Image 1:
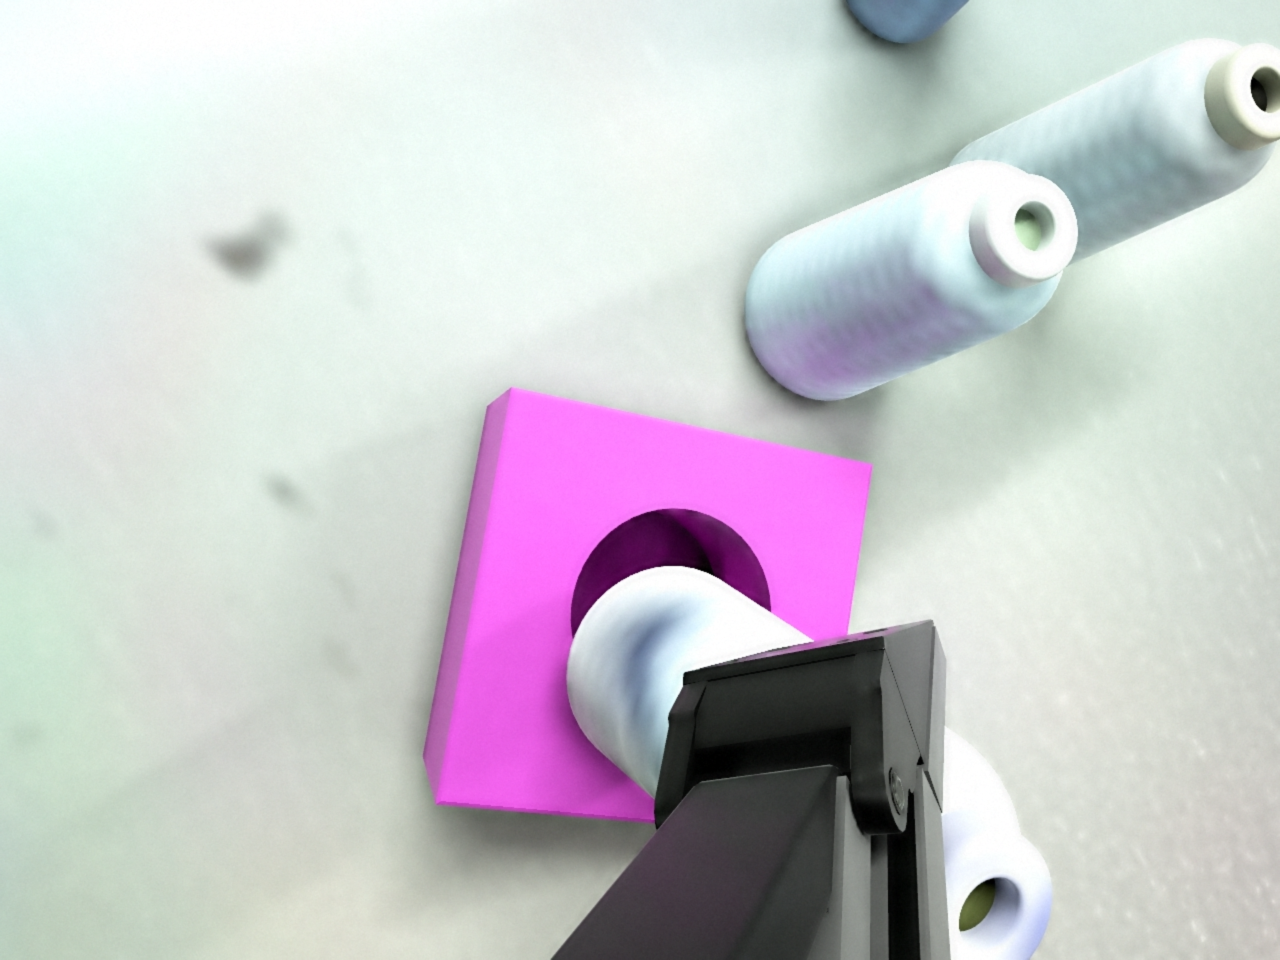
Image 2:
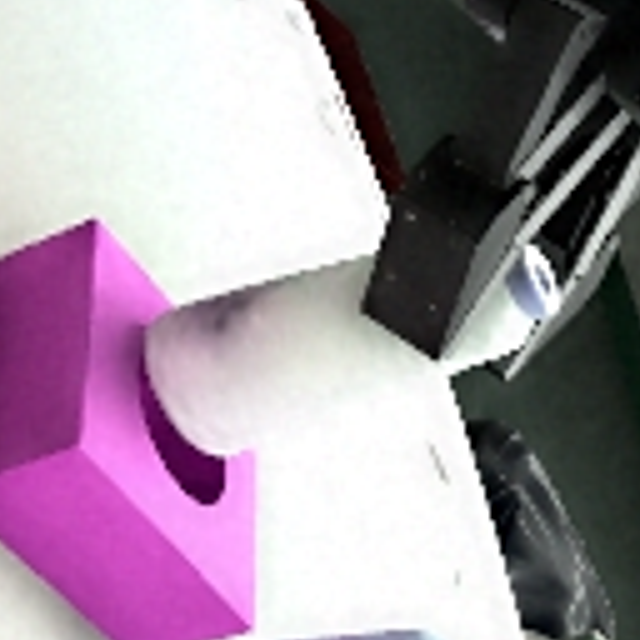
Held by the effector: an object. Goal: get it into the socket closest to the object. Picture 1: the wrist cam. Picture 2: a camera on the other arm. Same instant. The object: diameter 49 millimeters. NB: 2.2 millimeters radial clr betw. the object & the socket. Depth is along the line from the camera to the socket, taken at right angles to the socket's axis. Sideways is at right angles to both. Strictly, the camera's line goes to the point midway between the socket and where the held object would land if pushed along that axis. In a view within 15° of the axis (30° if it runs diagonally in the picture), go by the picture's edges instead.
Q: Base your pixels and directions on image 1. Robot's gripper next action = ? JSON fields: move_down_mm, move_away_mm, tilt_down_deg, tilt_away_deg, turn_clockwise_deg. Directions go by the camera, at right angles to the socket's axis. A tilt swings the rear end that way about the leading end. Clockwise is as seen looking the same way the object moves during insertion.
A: {"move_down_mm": -12.5, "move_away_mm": 1.6, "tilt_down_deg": -5, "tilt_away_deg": -6, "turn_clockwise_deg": 0}
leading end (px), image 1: (661, 664)
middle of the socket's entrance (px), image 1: (674, 614)
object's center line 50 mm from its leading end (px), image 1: (757, 737)
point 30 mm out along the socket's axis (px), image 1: (717, 628)
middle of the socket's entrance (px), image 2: (184, 426)
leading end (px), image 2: (192, 384)
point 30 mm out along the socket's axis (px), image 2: (271, 400)
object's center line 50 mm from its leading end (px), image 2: (334, 336)
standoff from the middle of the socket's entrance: 10 mm
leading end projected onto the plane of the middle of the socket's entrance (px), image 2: (164, 393)
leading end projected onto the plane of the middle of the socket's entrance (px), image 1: (649, 658)
